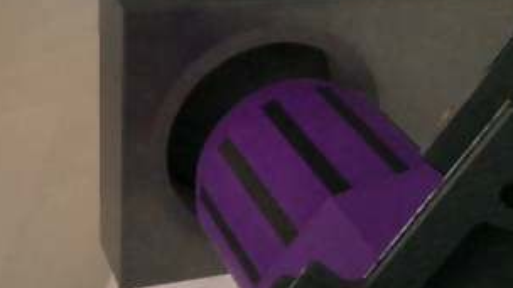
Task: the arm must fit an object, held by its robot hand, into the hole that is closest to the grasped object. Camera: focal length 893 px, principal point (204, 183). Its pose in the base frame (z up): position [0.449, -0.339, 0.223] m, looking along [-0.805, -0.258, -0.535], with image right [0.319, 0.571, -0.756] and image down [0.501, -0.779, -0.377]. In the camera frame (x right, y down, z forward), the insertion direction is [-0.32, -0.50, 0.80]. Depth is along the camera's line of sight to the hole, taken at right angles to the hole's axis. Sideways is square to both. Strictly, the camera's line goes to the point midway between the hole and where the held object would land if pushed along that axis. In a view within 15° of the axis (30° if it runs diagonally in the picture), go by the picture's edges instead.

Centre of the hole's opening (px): (268, 141)
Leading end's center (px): (282, 160)
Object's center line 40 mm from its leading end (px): (358, 256)
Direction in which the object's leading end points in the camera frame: [-0.35, -0.54, 0.77]
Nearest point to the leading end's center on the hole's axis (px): (274, 149)
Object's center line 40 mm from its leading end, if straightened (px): (354, 248)
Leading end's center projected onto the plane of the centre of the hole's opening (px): (276, 153)
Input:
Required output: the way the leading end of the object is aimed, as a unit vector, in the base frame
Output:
[-1.00, 0.03, 0.06]
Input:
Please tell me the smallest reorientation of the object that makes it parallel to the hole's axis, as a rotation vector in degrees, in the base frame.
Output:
[0, -3, 2]
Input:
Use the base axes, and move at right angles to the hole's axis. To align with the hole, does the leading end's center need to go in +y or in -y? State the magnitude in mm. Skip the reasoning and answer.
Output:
+y, 1.5 mm
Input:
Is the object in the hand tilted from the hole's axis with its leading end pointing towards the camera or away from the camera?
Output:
Towards
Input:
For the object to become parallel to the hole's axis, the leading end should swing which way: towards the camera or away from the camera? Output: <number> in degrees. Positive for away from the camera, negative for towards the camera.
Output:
+4
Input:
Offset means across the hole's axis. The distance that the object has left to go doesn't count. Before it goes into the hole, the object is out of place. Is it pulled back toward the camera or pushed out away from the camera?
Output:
Pushed out
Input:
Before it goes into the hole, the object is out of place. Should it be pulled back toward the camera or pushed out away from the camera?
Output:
Pulled back
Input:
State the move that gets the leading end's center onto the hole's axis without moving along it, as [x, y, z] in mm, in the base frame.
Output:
[0.0, 1.5, 4.1]
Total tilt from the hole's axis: 4°
